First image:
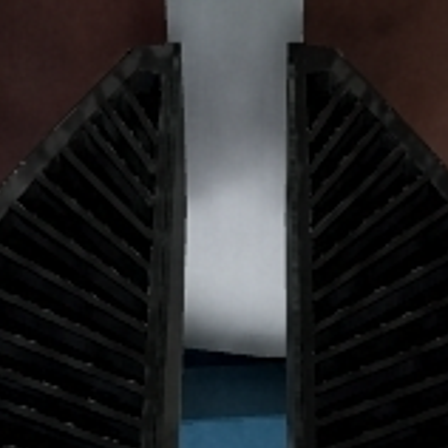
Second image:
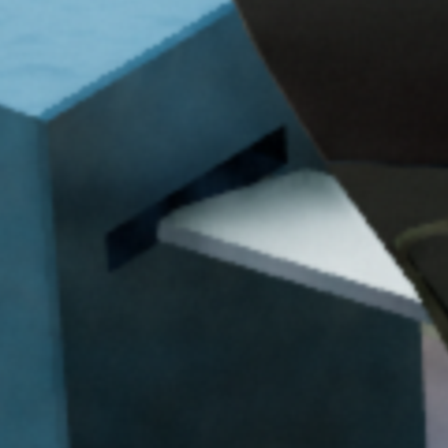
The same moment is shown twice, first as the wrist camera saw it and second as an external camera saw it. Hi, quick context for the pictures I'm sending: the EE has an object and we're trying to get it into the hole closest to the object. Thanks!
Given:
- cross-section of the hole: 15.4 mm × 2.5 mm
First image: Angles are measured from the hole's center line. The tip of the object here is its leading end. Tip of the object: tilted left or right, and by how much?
Right by 4°

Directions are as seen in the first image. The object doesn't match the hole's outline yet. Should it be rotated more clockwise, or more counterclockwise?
It should be rotated more counterclockwise.

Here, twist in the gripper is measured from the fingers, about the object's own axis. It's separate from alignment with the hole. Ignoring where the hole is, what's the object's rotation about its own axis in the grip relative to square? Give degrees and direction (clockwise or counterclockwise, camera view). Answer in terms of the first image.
6° clockwise
